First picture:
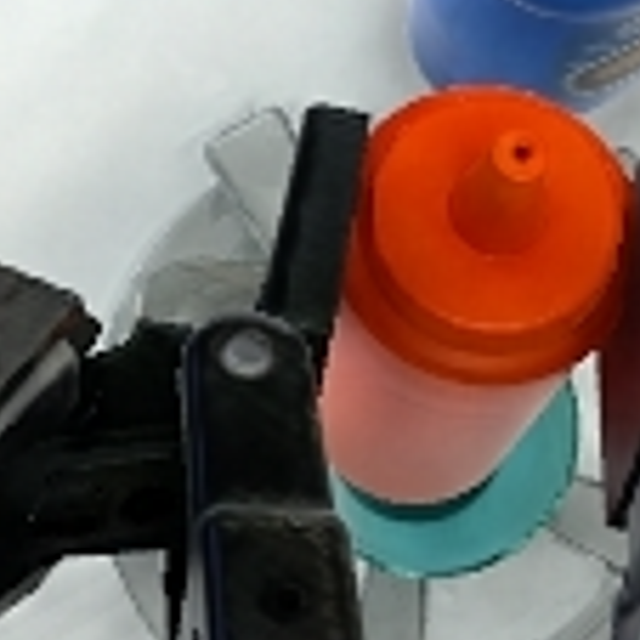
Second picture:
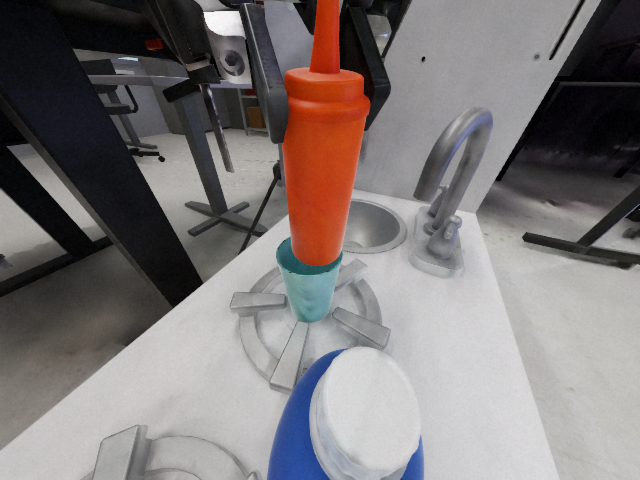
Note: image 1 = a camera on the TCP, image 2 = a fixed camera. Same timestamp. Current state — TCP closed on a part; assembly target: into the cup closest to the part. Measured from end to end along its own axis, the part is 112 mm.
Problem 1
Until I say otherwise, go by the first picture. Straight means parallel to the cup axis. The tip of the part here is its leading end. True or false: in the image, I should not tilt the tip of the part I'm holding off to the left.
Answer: True
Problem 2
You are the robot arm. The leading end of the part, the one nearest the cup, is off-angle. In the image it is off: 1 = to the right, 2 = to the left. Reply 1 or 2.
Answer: 2
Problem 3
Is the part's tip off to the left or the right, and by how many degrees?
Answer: The left, 4°
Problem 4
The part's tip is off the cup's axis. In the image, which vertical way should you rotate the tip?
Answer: Up
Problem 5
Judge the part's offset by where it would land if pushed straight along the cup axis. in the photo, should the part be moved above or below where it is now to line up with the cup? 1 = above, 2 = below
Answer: 2
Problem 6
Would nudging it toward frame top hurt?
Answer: Yes
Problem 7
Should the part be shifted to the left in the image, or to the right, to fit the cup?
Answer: It should be shifted to the right.
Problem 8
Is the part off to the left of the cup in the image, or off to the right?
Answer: It's off to the left.
